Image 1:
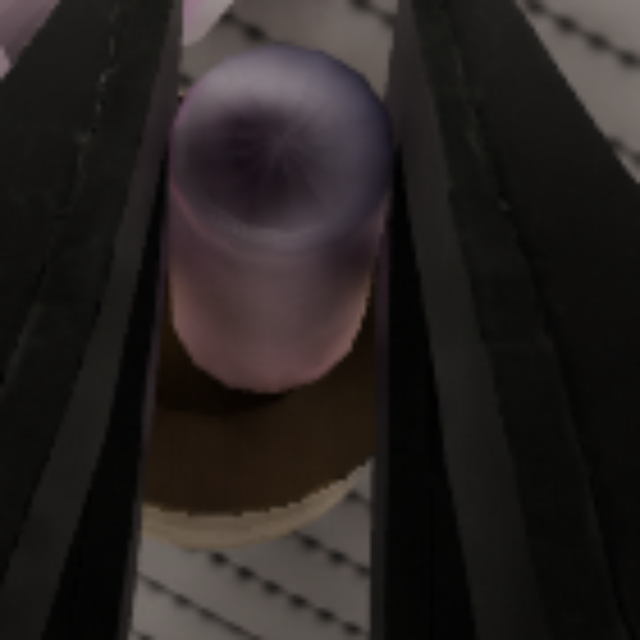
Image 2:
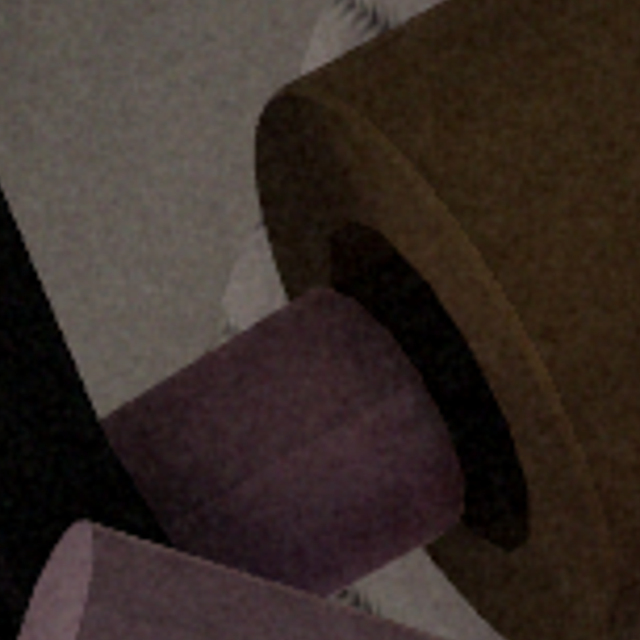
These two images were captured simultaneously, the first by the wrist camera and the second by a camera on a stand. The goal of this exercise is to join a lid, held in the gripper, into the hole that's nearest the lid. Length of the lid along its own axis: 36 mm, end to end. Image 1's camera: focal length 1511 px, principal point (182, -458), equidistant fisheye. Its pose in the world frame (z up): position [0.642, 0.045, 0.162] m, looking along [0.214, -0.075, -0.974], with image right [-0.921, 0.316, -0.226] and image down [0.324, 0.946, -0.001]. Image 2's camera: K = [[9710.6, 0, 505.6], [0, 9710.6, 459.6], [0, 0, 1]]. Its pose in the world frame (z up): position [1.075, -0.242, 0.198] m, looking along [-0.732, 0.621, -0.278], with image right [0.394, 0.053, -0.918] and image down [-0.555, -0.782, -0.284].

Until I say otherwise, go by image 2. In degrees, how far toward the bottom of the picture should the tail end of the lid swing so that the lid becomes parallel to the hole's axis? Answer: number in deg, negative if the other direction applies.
-2
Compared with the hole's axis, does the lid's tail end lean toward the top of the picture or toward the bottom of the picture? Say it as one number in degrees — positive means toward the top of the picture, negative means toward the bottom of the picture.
-2
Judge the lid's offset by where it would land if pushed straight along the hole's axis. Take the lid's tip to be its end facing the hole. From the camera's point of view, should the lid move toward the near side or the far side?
Toward the near side.
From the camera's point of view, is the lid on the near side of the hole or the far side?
The far side.
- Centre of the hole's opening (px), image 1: (215, 294)
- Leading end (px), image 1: (267, 303)
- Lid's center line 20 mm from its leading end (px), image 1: (274, 226)
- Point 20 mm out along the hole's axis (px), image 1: (218, 225)
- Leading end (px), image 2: (393, 402)
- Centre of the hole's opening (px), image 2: (428, 385)
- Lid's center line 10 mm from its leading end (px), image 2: (244, 489)
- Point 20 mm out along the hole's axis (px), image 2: (122, 553)
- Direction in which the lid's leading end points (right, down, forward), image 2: [0.82, -0.48, 0.32]
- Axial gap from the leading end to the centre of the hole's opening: 1 mm
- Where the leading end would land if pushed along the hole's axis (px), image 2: (408, 394)
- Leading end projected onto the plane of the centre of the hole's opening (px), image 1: (266, 306)
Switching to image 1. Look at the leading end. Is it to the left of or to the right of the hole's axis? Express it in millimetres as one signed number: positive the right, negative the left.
4
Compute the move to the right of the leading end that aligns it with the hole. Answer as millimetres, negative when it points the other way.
-4
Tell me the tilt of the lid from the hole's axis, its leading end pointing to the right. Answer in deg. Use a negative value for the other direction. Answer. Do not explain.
1
